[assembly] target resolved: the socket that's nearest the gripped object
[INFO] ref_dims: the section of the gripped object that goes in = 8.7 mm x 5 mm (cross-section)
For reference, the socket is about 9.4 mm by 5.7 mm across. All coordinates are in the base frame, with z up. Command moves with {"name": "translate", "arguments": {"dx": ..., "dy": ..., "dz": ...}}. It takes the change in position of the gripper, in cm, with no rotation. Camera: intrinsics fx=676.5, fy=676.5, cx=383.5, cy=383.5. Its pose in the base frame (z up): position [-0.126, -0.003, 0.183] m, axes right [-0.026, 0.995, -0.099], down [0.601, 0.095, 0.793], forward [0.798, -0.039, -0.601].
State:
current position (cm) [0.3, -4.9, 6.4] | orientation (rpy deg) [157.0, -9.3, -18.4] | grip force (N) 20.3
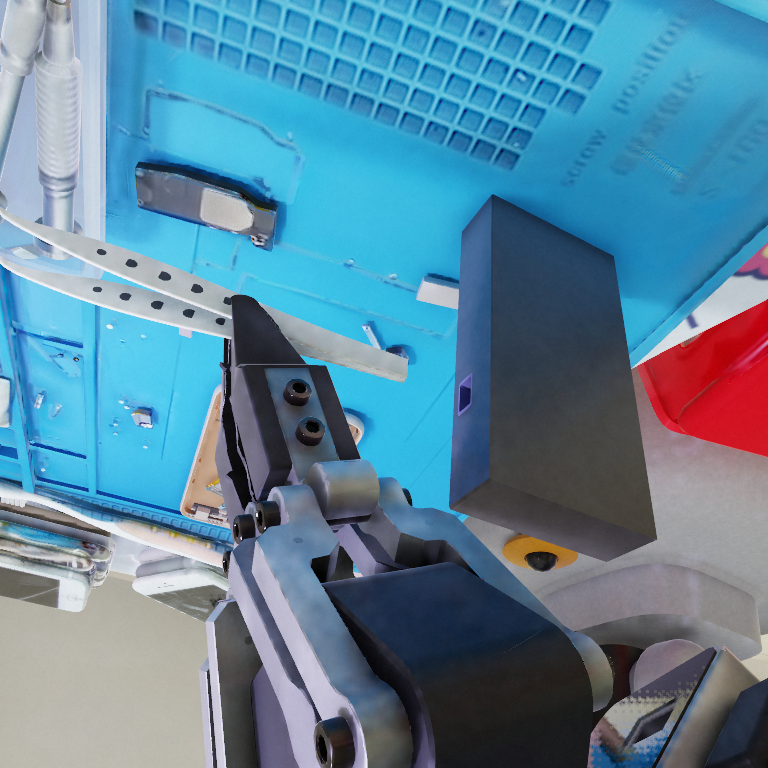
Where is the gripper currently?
[0.3, -4.9, 6.4]
